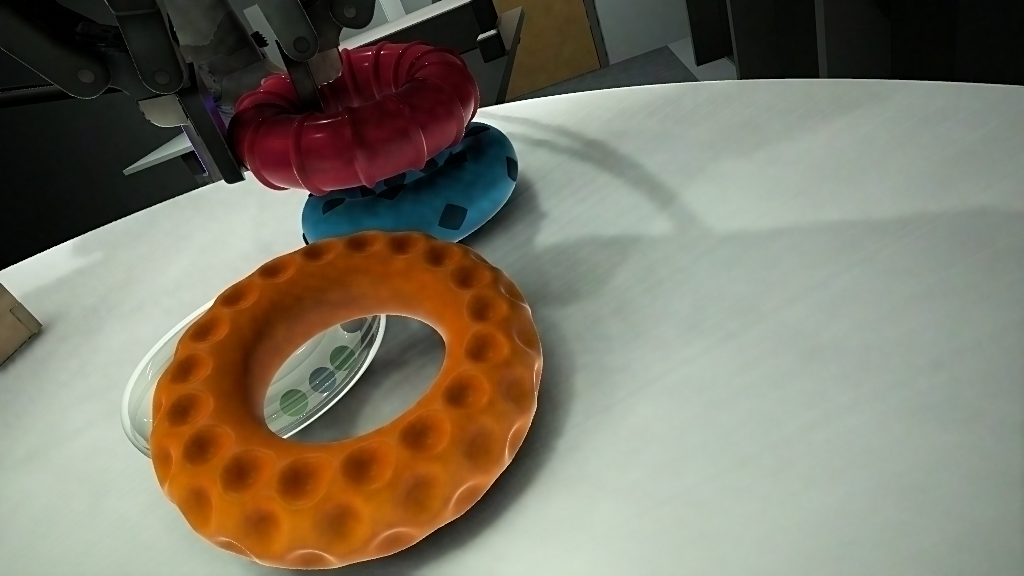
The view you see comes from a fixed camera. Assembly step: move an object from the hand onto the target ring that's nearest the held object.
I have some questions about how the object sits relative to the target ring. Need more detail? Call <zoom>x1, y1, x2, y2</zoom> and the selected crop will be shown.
<zoom>160, 0, 590, 430</zoom>
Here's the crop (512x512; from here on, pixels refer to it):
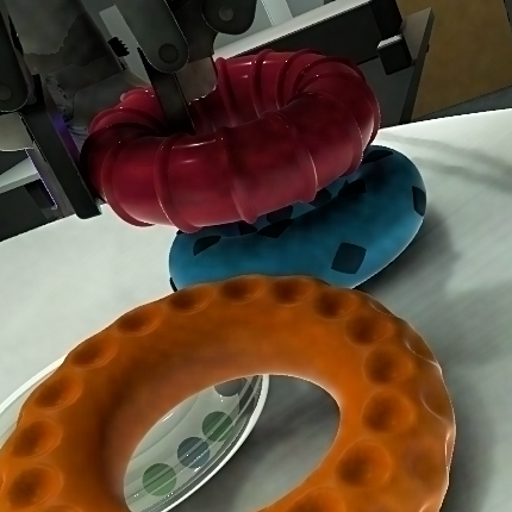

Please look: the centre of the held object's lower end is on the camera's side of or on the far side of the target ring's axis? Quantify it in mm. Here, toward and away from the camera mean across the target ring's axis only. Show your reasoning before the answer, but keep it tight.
Bottom at x=247, y=170, target ring at x=281, y=189
Gap along the axis ≈ 11.2 mm
Pushed straight on, it lands at x=261, y=200
Its miss has a component of 2.2 px towards the camera
Scale that way ≈ 0.77 px/mm
Offset = 2.2 / 0.77 = 2.9 mm
=> Camera's side, 2.9 mm

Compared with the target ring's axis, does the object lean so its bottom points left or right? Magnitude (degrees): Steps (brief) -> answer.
Bottom at x=247, y=170
20 mm back along its center line: x=227, y=114
If it were straight, that would be at x=219, y=114
The difference has a component of 7.1 px right
At about 3.09 px/mm, that's 7.1 / 3.09 = 2.3 mm
Its top leans asin(2.3 / 20) = 7° that way, so its bottom points left
=> Left, 7 degrees

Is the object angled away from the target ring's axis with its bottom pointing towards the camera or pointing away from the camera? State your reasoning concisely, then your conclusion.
If it were straight, the object would be seen about 77° from end-on
It's seen about 67° from end-on
Its top leans 77 - 67 = 10° towards the camera, so its bottom points away from the camera
=> Away

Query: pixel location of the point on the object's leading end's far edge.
x=231, y=129

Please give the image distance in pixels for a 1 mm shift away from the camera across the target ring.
0.8

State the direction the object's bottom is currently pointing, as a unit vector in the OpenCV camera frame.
[0.16, 0.75, 0.64]
